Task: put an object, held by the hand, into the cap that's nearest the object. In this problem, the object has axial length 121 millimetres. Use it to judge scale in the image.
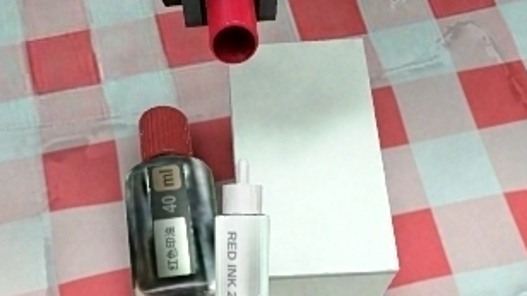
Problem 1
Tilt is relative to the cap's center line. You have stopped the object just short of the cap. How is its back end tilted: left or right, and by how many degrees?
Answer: Left, 6°

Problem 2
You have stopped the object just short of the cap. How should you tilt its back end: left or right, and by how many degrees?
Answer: Right, 6°

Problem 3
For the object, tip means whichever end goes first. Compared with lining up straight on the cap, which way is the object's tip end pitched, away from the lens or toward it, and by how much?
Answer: Toward the lens, 28°
